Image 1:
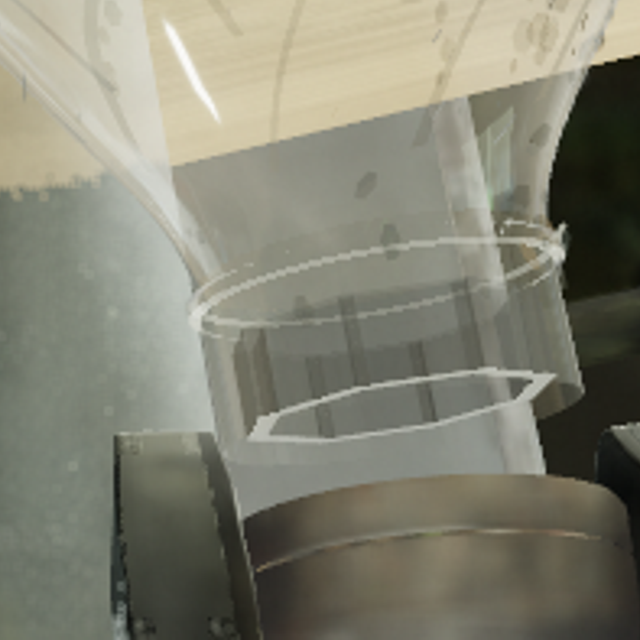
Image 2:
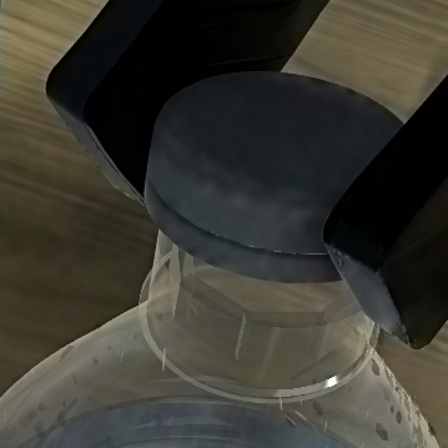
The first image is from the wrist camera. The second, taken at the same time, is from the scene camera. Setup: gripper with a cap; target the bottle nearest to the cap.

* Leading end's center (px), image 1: (421, 523)
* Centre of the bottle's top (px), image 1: (399, 408)
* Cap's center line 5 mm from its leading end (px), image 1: (431, 600)
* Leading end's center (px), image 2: (280, 208)
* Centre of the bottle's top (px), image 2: (275, 254)
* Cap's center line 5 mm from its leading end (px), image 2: (288, 167)
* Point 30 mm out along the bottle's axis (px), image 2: (331, 17)
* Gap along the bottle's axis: 7 mm
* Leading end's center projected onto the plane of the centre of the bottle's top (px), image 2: (268, 262)
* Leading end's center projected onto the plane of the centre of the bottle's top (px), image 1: (399, 412)
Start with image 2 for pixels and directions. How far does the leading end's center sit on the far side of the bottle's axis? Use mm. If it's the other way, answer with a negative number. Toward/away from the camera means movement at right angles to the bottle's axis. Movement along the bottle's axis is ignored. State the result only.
-1
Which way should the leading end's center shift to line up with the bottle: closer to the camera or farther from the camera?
Farther
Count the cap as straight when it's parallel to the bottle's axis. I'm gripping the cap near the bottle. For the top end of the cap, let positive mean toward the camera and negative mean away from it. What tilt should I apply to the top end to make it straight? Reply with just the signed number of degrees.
7
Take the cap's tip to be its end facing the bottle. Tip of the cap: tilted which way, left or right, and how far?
2° to the right
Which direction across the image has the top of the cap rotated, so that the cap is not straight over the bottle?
Left
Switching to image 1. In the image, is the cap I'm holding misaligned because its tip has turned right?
Yes
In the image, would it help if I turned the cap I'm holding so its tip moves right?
No
